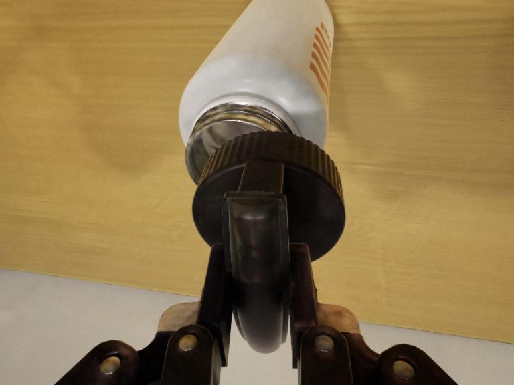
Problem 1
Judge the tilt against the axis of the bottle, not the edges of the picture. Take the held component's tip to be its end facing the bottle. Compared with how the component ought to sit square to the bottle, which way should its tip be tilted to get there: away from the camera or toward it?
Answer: Toward it
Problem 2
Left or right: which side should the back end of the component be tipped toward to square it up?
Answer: Left
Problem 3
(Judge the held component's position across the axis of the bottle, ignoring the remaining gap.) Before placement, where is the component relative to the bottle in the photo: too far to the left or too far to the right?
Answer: It's too far to the right.
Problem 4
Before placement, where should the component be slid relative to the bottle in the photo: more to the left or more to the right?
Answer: It should be slid more to the left.
